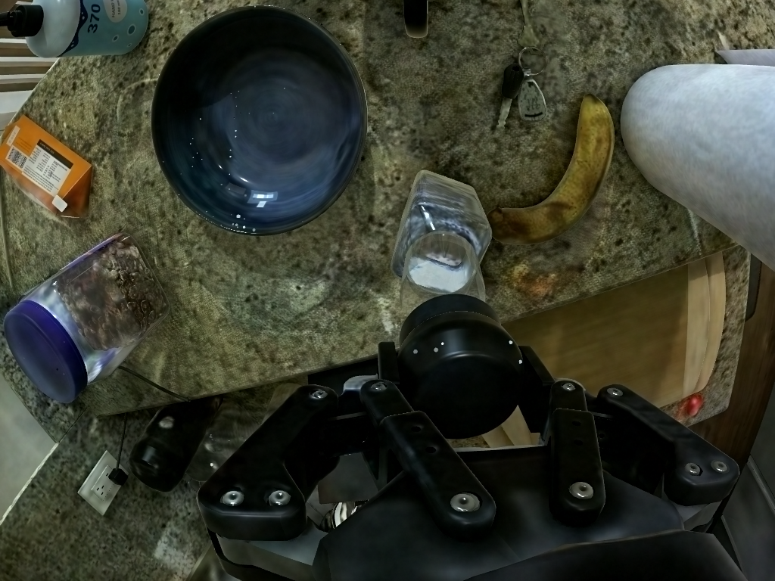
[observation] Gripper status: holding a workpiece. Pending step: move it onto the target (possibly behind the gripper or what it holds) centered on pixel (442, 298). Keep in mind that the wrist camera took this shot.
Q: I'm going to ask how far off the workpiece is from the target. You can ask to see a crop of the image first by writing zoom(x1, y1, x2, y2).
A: zoom(330, 220, 570, 460)
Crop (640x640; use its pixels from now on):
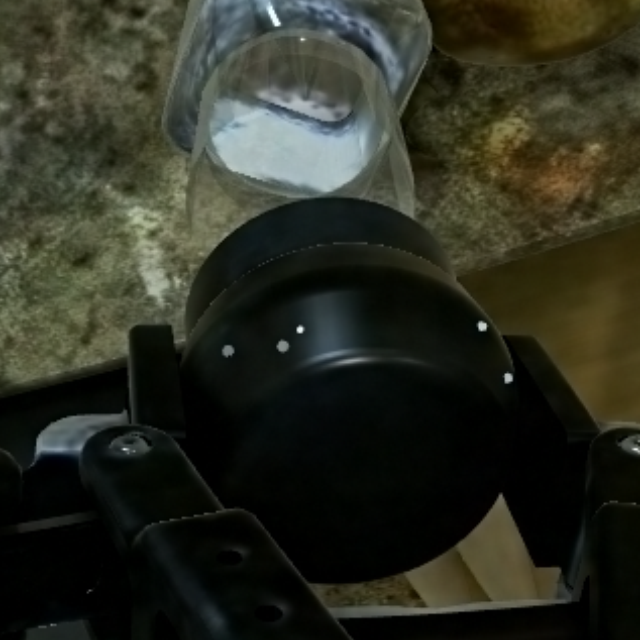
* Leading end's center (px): (323, 319)
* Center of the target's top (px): (300, 209)
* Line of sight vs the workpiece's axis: 35°
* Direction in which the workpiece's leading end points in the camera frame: [0.01, -0.45, 0.89]
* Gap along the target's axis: 27 mm
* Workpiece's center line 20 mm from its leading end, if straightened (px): (327, 393)
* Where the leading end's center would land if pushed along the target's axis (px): (318, 237)
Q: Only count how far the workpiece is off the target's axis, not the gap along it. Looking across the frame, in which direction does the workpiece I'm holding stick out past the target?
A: To the right.
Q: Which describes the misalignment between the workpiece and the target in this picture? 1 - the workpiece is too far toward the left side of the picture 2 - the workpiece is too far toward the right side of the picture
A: 2
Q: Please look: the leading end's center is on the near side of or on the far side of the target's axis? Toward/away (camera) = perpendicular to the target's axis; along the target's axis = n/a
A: Far side
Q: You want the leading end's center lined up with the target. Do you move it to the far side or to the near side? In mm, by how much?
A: 6 mm to the near side
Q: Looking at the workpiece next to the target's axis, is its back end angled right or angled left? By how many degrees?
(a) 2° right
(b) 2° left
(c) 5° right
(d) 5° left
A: c
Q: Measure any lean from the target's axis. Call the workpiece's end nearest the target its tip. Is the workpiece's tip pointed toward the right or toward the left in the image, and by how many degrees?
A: Toward the left, 5°
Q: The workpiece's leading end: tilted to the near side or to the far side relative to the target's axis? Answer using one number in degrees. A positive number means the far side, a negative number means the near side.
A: 1
